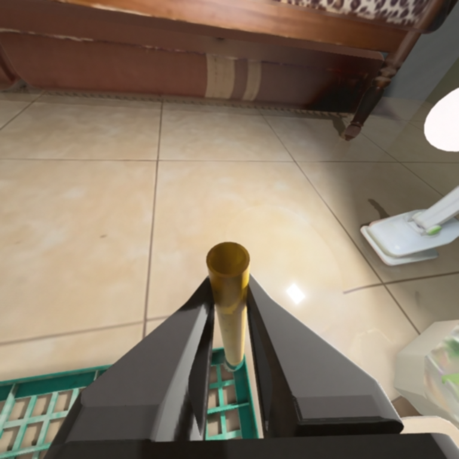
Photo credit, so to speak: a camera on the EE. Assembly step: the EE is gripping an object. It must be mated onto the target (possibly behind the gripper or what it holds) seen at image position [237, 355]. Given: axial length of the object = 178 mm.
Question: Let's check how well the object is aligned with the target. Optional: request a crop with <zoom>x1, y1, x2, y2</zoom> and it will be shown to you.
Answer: <zoom>190, 330, 290, 430</zoom>
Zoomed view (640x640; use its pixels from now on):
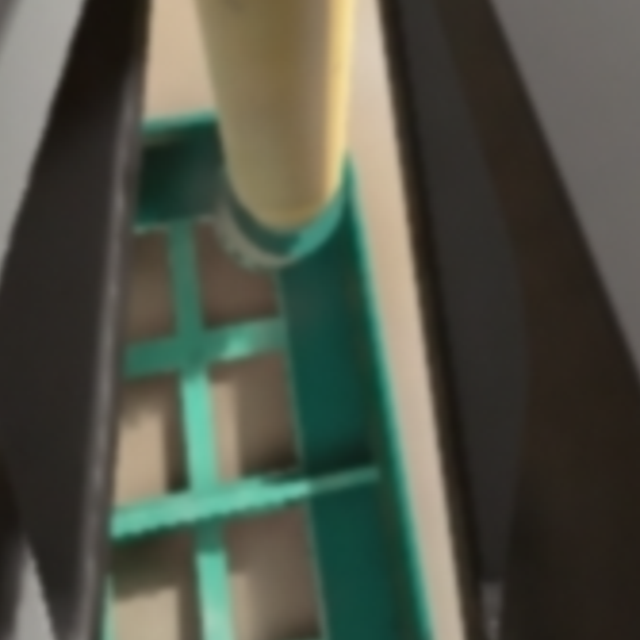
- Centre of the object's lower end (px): x=284, y=158
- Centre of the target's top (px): x=302, y=166
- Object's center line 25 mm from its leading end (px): x=282, y=120
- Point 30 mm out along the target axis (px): x=330, y=139
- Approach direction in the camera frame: [-0.12, 0.64, 0.76]
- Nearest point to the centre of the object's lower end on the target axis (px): x=310, y=158
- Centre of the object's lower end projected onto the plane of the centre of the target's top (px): x=277, y=166
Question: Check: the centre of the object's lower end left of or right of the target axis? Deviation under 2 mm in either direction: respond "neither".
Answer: Left
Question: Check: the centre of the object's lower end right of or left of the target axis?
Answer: Left
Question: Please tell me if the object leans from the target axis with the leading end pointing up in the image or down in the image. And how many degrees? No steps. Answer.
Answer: 4.4 deg down
